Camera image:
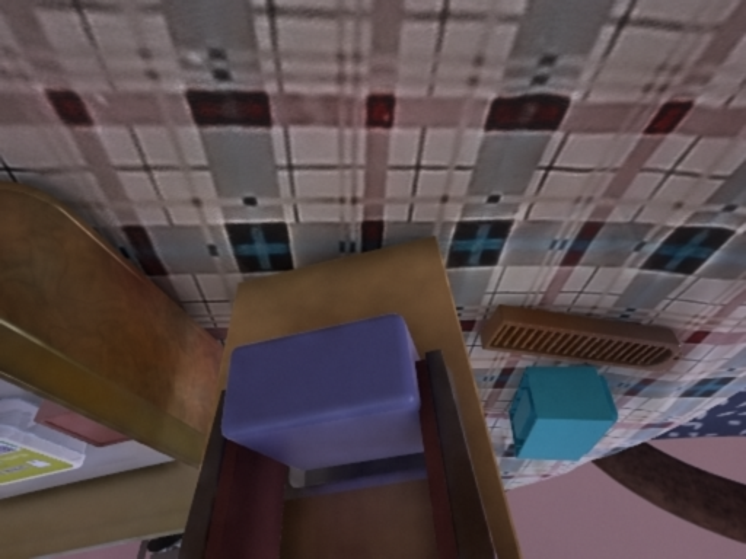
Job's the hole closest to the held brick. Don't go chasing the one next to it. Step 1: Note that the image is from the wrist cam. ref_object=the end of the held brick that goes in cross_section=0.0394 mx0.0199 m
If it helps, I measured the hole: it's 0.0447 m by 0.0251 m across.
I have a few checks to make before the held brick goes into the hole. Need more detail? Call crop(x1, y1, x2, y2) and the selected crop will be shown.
crop(210, 240, 490, 520)
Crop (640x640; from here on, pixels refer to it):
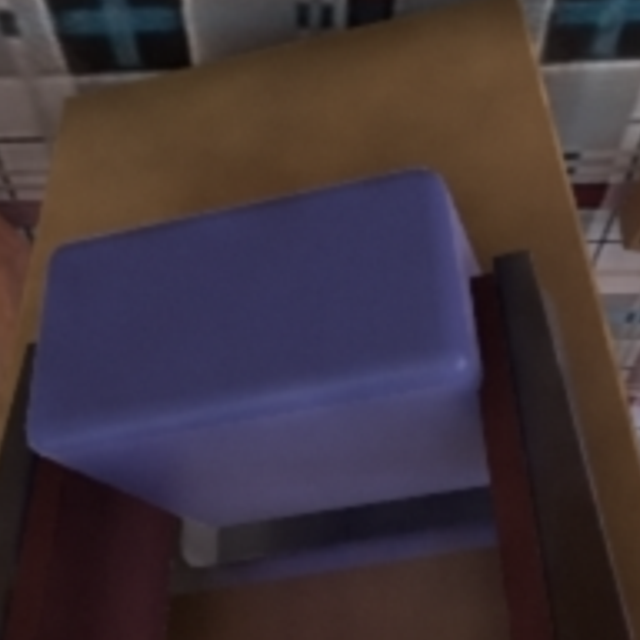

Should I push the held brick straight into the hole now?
No. Tilt the held brick's rear end 6.4 deg up in the image, pivoting on its leading end. Then push it straight in.

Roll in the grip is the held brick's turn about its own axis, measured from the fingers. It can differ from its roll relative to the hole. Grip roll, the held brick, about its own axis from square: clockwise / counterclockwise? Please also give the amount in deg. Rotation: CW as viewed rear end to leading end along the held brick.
counterclockwise, 0.5 deg
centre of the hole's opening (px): (356, 431)
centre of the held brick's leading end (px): (355, 421)
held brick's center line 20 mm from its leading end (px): (304, 370)
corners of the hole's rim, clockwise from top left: (192, 367), (517, 305), (558, 509), (179, 570)
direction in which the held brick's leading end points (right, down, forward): [0.25, 0.55, 0.80]
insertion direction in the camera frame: [0.25, 0.64, 0.73]
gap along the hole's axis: 0.002 m
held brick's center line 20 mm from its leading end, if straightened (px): (304, 349)
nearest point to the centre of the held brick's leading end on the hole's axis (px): (351, 424)
